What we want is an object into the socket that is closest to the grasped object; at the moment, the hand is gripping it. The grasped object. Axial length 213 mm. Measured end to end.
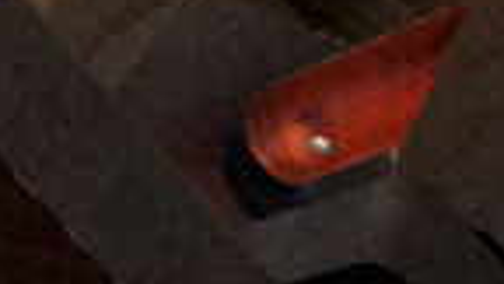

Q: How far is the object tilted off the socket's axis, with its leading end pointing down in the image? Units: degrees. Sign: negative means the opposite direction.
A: +1
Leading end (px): (263, 144)
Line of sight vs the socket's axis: 41 deg
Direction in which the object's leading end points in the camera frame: [-0.70, 0.43, 0.57]
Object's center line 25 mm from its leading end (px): (393, 88)
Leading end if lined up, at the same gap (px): (274, 171)
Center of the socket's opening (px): (268, 174)
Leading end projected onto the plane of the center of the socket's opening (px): (256, 147)

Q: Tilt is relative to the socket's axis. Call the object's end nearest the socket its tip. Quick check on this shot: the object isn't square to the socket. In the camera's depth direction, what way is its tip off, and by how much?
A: Toward the camera, 8°
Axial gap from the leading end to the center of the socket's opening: 0.0015 m
